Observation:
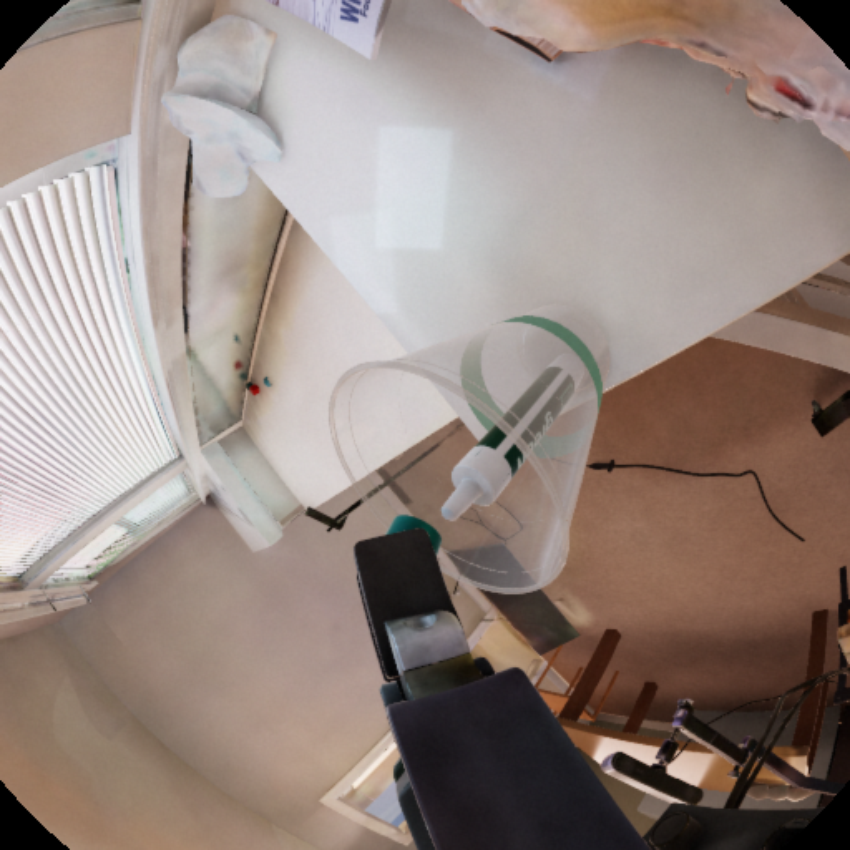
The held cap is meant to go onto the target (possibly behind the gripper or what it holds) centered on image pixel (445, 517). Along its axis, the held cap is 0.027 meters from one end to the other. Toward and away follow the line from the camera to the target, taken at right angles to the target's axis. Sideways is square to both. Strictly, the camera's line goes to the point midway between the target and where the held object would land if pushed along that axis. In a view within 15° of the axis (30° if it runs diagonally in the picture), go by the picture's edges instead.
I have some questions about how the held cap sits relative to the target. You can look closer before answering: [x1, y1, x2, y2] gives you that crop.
[320, 450, 490, 620]
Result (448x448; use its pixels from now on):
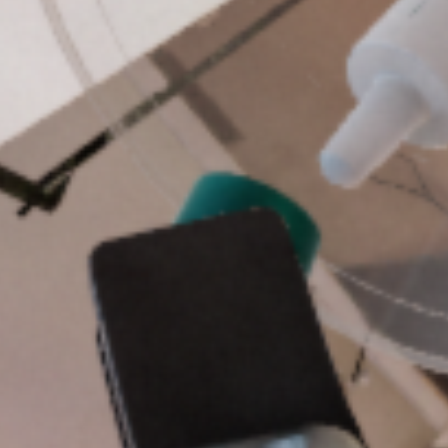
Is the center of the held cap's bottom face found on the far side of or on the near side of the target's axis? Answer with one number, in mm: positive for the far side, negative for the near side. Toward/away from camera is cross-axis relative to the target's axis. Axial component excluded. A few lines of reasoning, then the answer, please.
Leading end at (258, 211), target at (331, 178)
Gap along the axis ≈ 7.5 mm
Pushed straight on, it lands at (295, 172)
Its miss has a component of 19.3 px to the far side
Scale that way ≈ 3.73 px/mm
Offset = 19.3 / 3.73 = 5.2 mm
Answer: 5.2
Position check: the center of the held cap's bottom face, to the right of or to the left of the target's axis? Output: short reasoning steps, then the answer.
Leading end at (258, 211), target at (331, 178)
Gap along the axis ≈ 7.5 mm
Pushed straight on, it lands at (295, 172)
Its miss has a component of 30.4 px left
Scale that way ≈ 8.08 px/mm
Offset = 30.4 / 8.08 = 3.8 mm
Answer: Left
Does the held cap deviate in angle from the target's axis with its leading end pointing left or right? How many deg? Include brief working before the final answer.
Leading end at (258, 211)
10 mm back along its center line: (228, 281)
If it were straight, that would be at (205, 267)
The difference has a component of 25.8 px right
At about 8.47 px/mm, that's 25.8 / 8.47 = 3.0 mm
Its rear end leans asin(3.0 / 10) = 17° that way, so its leading end points left
Answer: Left, 17°
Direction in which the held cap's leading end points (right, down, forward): [0.35, -0.69, 0.63]
